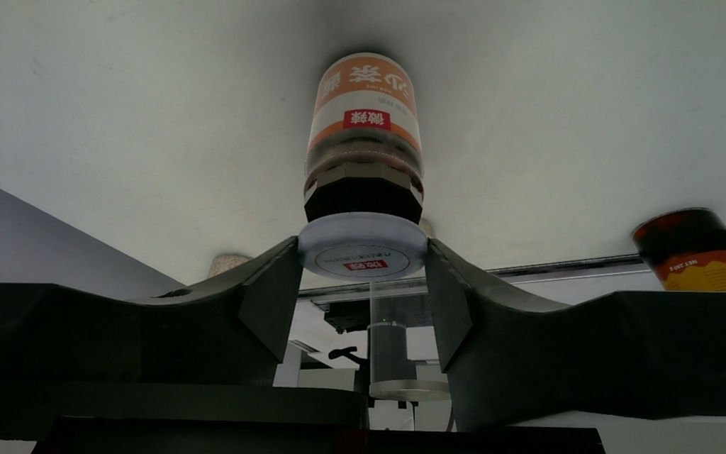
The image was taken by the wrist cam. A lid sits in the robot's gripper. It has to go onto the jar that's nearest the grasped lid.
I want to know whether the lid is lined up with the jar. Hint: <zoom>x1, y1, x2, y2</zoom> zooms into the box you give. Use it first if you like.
<zoom>230, 80, 470, 320</zoom>
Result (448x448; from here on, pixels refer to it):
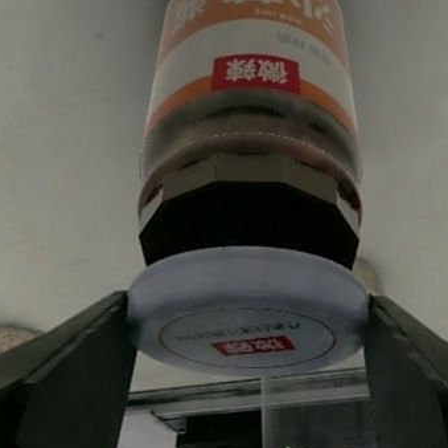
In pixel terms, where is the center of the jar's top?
[248, 256]
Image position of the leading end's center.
[248, 303]
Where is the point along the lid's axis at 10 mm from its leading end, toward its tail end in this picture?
[247, 339]
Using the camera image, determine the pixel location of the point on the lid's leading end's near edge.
[249, 245]
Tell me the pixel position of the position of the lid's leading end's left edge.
[129, 301]
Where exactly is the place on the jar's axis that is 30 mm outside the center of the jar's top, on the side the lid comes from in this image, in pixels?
[245, 364]
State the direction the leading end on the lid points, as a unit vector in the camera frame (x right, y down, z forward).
[0.01, -0.90, 0.44]
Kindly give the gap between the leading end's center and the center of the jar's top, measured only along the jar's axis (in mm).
7
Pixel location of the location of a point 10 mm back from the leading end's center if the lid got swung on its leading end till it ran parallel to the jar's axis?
[247, 336]
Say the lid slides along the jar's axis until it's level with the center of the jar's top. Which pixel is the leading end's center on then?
[248, 281]
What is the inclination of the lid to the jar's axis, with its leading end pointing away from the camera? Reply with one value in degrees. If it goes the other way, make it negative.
-8
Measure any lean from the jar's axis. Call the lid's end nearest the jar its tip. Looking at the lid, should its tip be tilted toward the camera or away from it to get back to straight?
away
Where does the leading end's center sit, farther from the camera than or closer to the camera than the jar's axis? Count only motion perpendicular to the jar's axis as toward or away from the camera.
farther
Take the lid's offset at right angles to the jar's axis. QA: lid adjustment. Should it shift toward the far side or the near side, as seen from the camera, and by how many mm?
Near side, 12 mm
